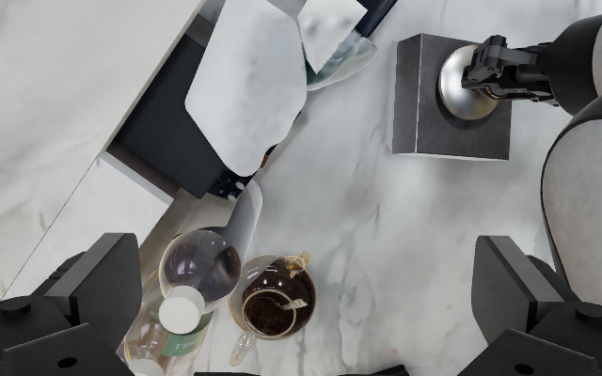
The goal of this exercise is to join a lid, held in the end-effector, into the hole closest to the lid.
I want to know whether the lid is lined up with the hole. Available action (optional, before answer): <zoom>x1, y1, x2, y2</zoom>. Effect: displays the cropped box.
<zoom>370, 20, 560, 210</zoom>
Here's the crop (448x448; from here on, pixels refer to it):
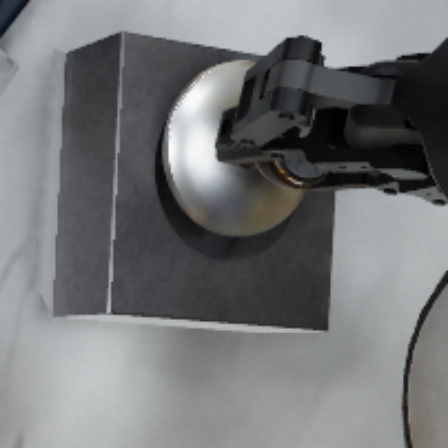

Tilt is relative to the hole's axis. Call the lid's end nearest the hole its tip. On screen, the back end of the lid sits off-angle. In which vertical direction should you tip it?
Up

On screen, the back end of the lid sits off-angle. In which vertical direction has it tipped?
Down

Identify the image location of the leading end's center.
(238, 149)

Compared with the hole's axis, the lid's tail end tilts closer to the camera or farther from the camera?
closer

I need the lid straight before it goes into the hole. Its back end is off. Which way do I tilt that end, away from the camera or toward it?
Away from the camera.

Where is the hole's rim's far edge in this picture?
(299, 157)

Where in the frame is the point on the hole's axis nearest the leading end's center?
(243, 169)

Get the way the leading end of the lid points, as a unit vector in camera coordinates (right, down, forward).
[-0.30, -0.11, 0.95]

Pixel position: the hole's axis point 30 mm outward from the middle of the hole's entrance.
(277, 162)

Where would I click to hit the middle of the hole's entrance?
(229, 172)

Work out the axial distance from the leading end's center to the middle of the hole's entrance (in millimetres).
9 mm

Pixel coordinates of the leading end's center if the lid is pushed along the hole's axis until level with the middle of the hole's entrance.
(224, 152)

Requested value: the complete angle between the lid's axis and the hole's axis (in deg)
7 degrees
